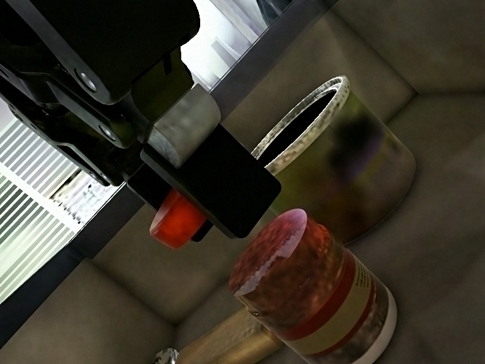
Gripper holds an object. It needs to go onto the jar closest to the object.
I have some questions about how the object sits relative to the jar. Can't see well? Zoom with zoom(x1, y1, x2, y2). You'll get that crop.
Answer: zoom(150, 90, 360, 300)
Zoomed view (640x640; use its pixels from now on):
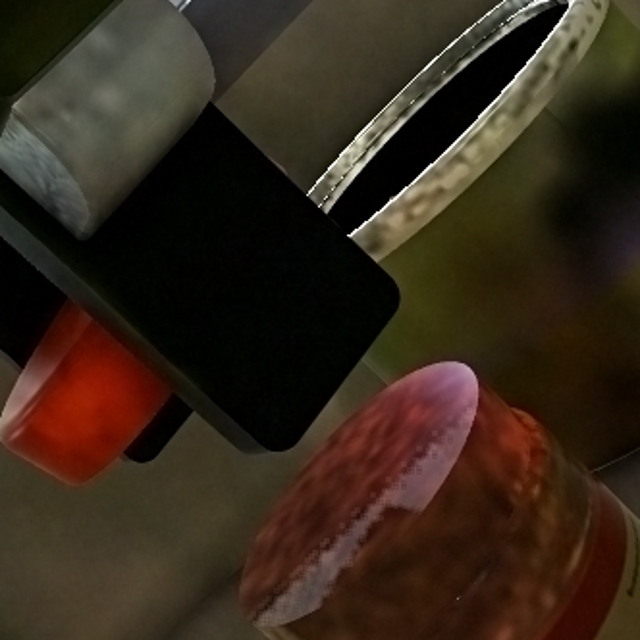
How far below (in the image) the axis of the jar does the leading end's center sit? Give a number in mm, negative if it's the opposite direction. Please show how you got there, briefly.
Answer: Leading end at (176, 322), jar at (352, 486)
Gap along the axis ≈ 29.2 mm
Pushed straight on, it lands at (353, 483)
Its miss has a component of 2.5 px up in the image
Scale that way ≈ 8.31 px/mm
Offset = 2.5 / 8.31 = 0.3 mm
Answer: -0.3
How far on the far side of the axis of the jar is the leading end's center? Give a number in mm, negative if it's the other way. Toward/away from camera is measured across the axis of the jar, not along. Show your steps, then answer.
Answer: Leading end at (176, 322), jar at (352, 486)
Gap along the axis ≈ 29.2 mm
Pushed straight on, it lands at (353, 483)
Its miss has a component of 1.1 px away from the camera
Scale that way ≈ 3.01 px/mm
Offset = 1.1 / 3.01 = 0.4 mm
Answer: +0.4
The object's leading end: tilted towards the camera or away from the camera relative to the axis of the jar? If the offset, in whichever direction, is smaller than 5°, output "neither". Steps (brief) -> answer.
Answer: If it were straight, the object would be seen about 82° from end-on
It's seen about 80° from end-on
Its tail end leans 82 - 80 = 2° towards the camera, so its leading end points away from the camera
Answer: neither
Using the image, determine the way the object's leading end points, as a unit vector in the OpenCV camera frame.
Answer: [0.80, 0.55, 0.24]
